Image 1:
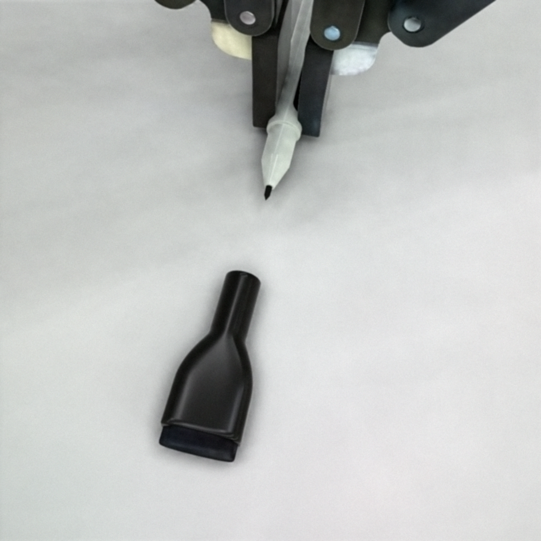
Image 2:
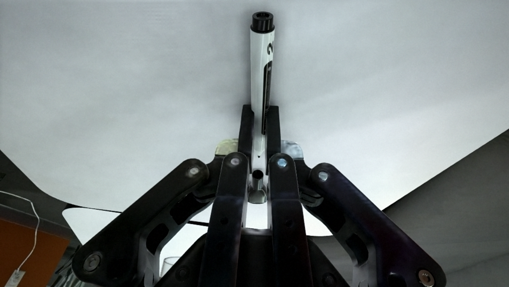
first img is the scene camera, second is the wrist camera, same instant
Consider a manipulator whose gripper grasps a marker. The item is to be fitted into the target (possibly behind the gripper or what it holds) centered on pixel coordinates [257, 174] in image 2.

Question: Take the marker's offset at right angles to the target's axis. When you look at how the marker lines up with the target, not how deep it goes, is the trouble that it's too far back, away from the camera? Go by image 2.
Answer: No
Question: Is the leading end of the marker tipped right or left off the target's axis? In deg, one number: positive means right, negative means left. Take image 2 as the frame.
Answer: 1
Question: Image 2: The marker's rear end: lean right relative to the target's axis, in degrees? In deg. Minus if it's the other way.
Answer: -1
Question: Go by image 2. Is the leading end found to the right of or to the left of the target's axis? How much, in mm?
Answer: Right, 0.3 mm
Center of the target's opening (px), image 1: x=243, y=279
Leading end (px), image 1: x=265, y=200
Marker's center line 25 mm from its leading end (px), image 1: x=282, y=134
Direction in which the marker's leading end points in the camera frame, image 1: [-0.21, 0.87, -0.45]
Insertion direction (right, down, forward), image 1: [-0.22, 0.86, -0.46]
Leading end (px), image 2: x=258, y=158
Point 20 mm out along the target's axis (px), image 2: x=258, y=160
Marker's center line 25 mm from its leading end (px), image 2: x=259, y=136
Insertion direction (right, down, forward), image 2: [-0.01, 0.65, 0.76]
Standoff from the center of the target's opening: 25.2 mm
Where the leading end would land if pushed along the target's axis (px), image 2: x=258, y=176
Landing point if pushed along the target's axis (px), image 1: x=244, y=276
